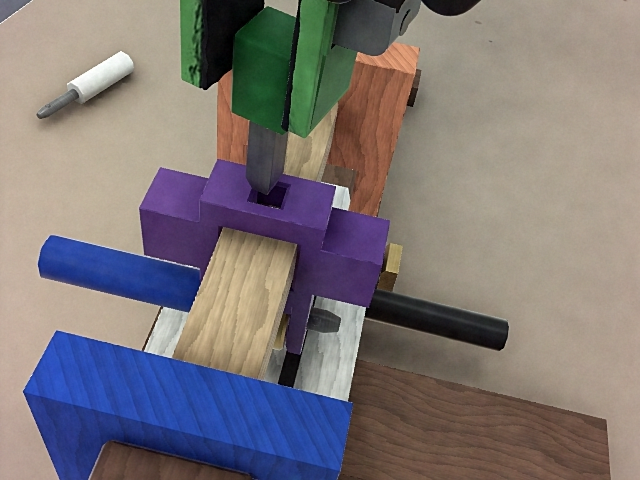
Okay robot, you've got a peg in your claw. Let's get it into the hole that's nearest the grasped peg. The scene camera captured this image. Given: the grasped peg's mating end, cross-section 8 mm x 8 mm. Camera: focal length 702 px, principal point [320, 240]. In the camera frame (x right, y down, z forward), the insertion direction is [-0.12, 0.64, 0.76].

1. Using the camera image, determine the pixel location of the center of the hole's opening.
[269, 192]

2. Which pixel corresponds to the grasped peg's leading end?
[263, 186]

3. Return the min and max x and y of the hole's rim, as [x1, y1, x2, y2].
[249, 178, 288, 208]

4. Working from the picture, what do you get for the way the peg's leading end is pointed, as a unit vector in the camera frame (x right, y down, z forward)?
[-0.13, 0.64, 0.76]

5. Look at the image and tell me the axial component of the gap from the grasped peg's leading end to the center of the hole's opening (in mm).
1

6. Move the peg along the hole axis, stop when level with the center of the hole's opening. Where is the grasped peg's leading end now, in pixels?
[263, 189]

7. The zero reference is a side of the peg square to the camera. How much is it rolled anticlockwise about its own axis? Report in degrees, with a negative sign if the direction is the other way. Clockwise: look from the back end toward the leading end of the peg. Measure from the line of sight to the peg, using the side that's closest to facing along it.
-26

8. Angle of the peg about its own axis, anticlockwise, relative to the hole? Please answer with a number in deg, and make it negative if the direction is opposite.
-16

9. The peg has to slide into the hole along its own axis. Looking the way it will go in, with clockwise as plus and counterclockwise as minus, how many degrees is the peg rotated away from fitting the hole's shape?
+16°

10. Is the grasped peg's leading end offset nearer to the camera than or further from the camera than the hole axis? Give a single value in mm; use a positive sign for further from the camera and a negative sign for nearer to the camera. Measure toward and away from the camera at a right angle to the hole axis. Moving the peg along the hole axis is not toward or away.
+1
